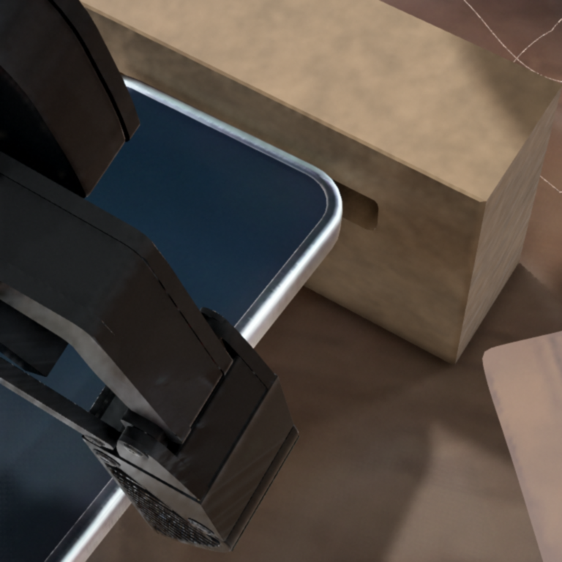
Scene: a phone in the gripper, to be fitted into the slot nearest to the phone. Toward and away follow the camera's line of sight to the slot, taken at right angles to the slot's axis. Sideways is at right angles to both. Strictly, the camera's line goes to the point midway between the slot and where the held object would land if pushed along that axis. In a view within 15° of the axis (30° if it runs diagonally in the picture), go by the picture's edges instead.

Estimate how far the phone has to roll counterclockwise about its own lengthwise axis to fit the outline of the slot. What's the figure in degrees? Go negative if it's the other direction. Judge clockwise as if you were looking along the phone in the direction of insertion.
-1
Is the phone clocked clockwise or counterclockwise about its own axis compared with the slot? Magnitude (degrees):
counterclockwise, 1°
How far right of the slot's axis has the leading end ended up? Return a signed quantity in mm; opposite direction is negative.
-4
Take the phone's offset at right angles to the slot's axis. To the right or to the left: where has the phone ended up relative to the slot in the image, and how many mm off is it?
To the left, 4 mm
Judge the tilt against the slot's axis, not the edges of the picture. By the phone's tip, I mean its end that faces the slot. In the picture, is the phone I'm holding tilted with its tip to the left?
No
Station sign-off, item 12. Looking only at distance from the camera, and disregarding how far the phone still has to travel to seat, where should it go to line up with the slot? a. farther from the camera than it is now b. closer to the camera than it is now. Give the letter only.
a
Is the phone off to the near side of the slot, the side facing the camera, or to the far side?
near
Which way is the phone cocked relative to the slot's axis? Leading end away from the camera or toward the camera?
away
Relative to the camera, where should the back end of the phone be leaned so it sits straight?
Away from the camera
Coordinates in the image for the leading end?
(225,134)
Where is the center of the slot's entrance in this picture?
(235,146)
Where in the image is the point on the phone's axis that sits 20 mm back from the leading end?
(180,183)
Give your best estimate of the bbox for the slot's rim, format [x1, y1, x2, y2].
[98, 60, 378, 234]
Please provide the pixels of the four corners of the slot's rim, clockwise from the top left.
(98,60), (378,202), (376,234), (105,95)
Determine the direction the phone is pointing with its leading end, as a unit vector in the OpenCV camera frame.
[0.53, -0.65, 0.54]
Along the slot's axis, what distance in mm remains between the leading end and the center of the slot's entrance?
2 mm
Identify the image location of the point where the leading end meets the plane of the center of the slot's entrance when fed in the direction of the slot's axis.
(228,130)
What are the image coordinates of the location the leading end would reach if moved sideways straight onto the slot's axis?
(232,150)
